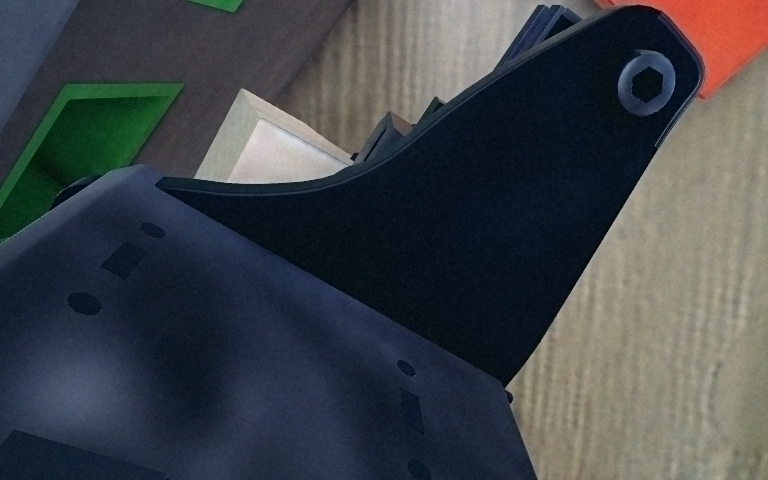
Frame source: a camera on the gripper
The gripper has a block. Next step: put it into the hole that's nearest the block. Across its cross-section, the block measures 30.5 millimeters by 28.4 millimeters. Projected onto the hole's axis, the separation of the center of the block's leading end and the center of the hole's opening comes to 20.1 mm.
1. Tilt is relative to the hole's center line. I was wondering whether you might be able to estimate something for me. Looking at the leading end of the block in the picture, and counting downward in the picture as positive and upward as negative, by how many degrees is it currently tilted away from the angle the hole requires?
+17.8°
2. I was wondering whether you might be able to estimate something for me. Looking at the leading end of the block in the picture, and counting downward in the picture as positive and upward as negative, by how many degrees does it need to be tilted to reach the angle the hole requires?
-17.8°
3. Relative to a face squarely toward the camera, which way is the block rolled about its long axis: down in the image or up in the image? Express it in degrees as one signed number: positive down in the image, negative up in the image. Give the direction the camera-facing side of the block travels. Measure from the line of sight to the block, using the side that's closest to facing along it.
12.7
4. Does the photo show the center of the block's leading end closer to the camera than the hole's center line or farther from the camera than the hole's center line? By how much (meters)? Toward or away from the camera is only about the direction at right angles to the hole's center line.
Closer, 0.0068 m
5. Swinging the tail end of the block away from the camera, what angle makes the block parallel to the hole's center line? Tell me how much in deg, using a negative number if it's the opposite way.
-23.8
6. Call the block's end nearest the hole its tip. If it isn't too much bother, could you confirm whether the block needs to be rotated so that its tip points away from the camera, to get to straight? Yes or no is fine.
Yes
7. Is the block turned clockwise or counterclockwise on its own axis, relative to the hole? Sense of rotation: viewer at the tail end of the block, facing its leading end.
Clockwise
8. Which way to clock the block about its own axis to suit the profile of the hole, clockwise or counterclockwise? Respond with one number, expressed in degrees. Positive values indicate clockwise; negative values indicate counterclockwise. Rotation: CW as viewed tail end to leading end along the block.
-9.4
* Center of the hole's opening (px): (81, 164)
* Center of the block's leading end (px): (210, 175)
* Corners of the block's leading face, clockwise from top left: (240, 87), (262, 114), (173, 280), (171, 220)
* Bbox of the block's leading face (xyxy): [171, 87, 262, 280]
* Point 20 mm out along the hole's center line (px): (164, 236)
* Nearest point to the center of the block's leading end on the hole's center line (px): (164, 236)
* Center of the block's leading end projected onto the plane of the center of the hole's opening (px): (124, 100)
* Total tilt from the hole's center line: 29.4 degrees
